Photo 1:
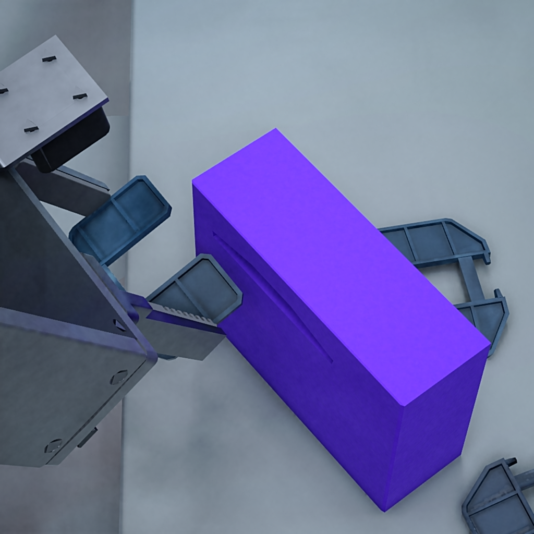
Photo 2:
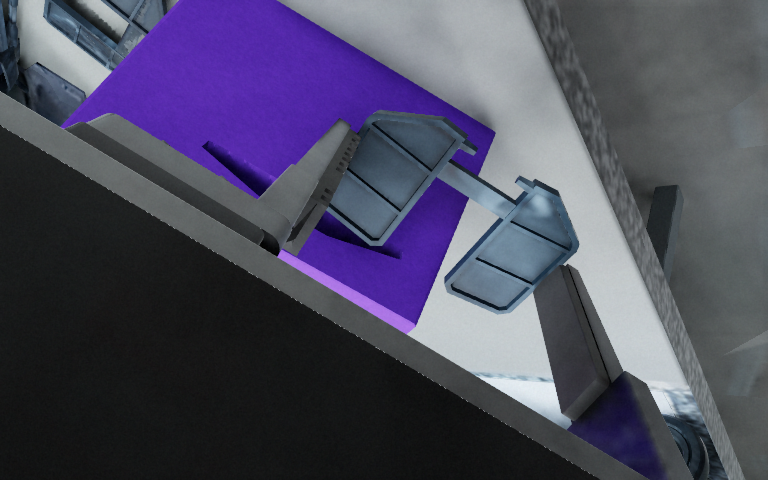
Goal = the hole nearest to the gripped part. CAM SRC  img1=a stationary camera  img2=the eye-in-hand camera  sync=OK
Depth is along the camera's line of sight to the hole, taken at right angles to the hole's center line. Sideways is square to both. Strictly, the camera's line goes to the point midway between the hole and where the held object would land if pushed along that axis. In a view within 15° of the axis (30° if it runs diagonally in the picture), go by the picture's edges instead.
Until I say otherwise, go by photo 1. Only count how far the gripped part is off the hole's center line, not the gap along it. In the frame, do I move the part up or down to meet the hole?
down
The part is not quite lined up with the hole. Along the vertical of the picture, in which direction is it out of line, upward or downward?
Upward
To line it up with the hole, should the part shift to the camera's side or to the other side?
the camera's side
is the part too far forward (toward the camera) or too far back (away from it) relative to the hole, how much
too far back, 13.6 mm
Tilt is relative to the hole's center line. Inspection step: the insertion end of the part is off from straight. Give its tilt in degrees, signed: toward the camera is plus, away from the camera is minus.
18°
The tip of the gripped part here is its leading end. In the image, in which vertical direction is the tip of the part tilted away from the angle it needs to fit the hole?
Up
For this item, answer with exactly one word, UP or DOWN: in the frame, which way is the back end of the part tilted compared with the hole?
DOWN
